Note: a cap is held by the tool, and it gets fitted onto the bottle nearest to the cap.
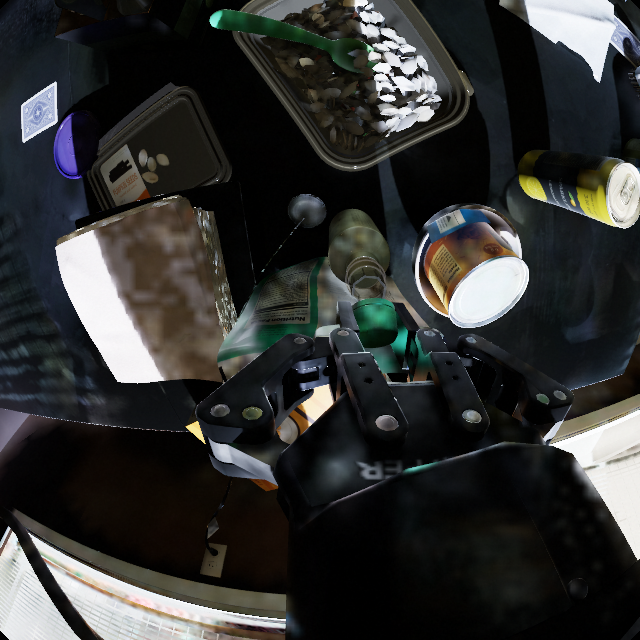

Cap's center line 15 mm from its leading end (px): (374, 334)
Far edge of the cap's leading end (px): (376, 320)
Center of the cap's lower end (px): (371, 310)
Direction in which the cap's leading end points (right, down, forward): [0.00, -0.88, 0.48]
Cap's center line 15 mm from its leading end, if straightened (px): (375, 323)
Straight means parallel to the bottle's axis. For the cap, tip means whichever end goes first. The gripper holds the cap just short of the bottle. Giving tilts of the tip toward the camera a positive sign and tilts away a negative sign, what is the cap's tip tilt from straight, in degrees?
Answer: +31°
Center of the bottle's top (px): (368, 291)
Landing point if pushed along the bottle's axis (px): (369, 300)
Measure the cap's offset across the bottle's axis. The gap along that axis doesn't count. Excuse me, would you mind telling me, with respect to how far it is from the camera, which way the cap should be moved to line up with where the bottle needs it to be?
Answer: Nearer the camera
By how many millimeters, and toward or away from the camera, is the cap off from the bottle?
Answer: 5.7 mm away from the camera.
